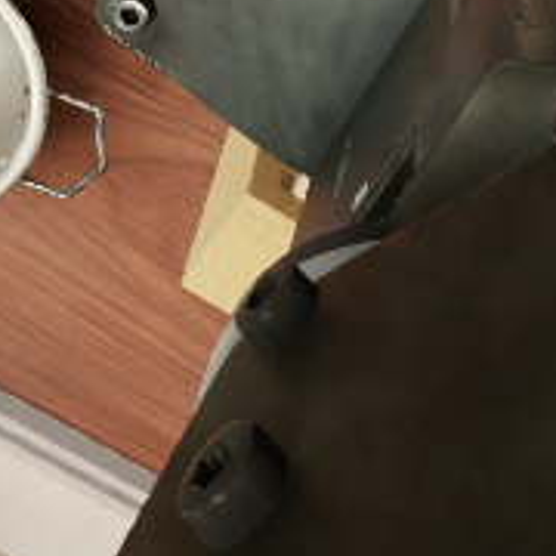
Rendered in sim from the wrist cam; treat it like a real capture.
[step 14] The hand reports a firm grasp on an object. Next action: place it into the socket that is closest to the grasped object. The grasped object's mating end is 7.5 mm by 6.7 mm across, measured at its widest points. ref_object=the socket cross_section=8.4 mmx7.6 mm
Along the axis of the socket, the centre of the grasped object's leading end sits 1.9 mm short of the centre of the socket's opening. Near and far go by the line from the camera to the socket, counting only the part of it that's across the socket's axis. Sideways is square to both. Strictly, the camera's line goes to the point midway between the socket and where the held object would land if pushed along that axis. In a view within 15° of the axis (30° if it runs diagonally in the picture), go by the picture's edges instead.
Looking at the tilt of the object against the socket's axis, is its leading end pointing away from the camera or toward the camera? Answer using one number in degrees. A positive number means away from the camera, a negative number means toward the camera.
9
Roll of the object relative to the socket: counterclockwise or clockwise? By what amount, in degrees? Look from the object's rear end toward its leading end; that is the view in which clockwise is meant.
Hard to tell from this view: probably between 15° clockwise and 28° counterclockwise. I'd look again from closer, or from another side.
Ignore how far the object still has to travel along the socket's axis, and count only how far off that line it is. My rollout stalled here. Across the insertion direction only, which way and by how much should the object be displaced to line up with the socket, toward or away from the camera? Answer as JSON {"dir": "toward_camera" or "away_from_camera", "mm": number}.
{"dir": "away_from_camera", "mm": 3.1}
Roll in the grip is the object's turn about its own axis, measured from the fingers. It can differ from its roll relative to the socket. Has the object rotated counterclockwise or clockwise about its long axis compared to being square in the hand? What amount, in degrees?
Unclear from this view: somewhere between 15° clockwise and 27° counterclockwise. A closer look or another angle would help.
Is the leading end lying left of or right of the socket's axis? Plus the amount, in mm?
Right, 3.0 mm
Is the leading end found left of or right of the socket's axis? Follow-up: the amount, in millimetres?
Right, 3.0 mm
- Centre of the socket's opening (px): (295, 186)
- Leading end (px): (306, 194)
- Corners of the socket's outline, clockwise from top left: (282, 168), (312, 186), (309, 205), (278, 186)
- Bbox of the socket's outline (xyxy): [278, 168, 312, 205]
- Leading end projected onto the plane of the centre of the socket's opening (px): (301, 200)
